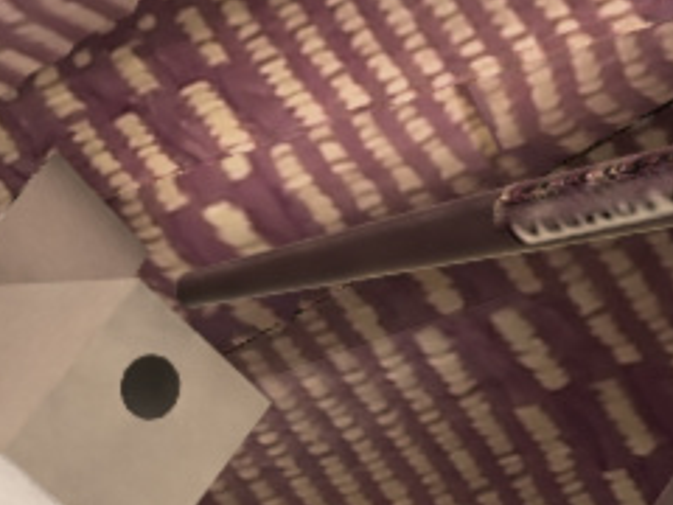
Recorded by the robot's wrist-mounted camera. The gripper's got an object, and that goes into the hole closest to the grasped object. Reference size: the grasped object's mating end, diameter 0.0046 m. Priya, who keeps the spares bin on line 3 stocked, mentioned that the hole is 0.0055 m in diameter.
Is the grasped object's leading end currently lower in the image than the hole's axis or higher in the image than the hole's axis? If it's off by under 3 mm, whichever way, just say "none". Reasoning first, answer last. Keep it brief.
Leading end at [184, 290], hole at [150, 387]
Gap along the axis ≈ 1.1 mm
Pushed straight in, it lands at [179, 290]
Its miss has a component of 96.5 px up in the image
Scale that way ≈ 10.75 px/mm
Offset = 96.5 / 10.75 = 9.0 mm
So: higher
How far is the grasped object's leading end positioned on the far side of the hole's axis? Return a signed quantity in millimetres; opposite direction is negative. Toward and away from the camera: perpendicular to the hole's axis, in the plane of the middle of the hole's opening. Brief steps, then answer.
Leading end at [184, 290], hole at [150, 387]
Gap along the axis ≈ 1.1 mm
Pushed straight in, it lands at [179, 290]
Its miss has a component of 26.7 px away from the camera
Scale that way ≈ 9.84 px/mm
Offset = 26.7 / 9.84 = 2.7 mm
So: 2.7
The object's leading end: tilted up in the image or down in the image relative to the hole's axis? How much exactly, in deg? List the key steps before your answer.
Leading end at [184, 290]
50 mm back along its center line: [502, 221]
If it were straight, that would be at [462, 280]
The difference has a component of 60.9 px up in the image
At about 13.42 px/mm, that's 60.9 / 13.42 = 4.5 mm
Its rear end leans asin(4.5 / 50) = 5° that way, so its leading end points down in the image
So: down, 5°
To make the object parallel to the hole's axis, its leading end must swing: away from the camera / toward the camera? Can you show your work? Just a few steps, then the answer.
If it were straight, the object would be seen about 24° from end-on
It's seen about 29° from end-on
Its rear end leans 29 - 24 = 5° away from the camera, so its leading end points toward the camera
So: away
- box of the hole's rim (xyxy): [123, 357, 177, 417]
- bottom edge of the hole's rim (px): [149, 417]
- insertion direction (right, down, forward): [-0.51, 0.09, 0.86]
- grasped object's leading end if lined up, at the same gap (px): [155, 387]
